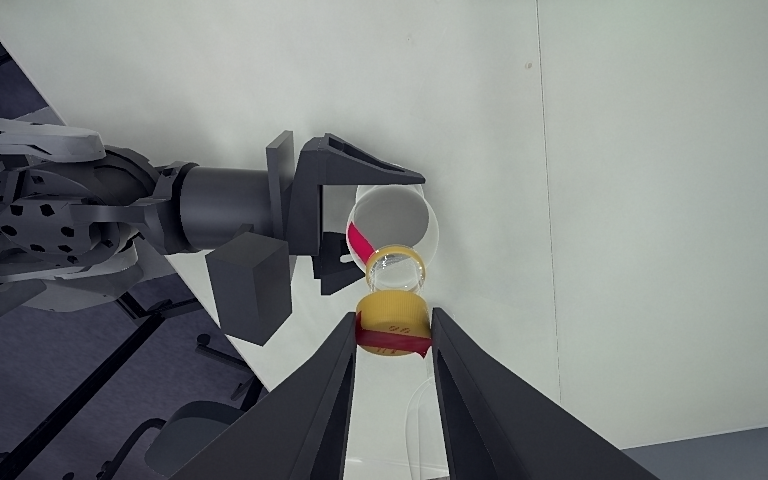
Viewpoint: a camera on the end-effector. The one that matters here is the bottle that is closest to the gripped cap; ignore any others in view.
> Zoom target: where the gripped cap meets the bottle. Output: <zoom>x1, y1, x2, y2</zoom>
<zoom>300, 220, 450, 370</zoom>
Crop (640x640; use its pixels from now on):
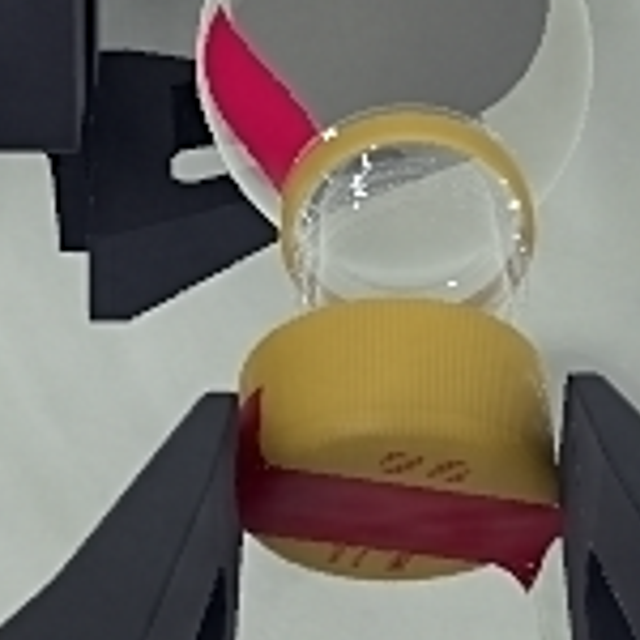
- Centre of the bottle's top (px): (413, 301)
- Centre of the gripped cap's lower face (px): (392, 389)
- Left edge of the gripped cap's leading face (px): (239, 394)
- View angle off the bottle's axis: 37.8°
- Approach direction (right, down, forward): [0.00, -0.47, 0.88]
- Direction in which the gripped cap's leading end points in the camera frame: [0.00, -0.69, 0.72]
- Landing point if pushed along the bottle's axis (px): (388, 267)

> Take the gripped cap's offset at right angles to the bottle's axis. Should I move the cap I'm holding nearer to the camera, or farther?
I should move it farther.

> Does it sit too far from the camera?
No.

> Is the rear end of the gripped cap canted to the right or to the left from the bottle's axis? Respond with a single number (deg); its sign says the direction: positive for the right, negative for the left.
-0.8

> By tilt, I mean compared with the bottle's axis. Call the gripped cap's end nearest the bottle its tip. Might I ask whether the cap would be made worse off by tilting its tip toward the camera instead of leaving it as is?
Yes

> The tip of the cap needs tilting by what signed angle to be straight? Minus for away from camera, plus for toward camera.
-15.7°

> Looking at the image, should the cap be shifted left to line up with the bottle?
No

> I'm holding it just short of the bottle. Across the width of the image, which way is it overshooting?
To the left.
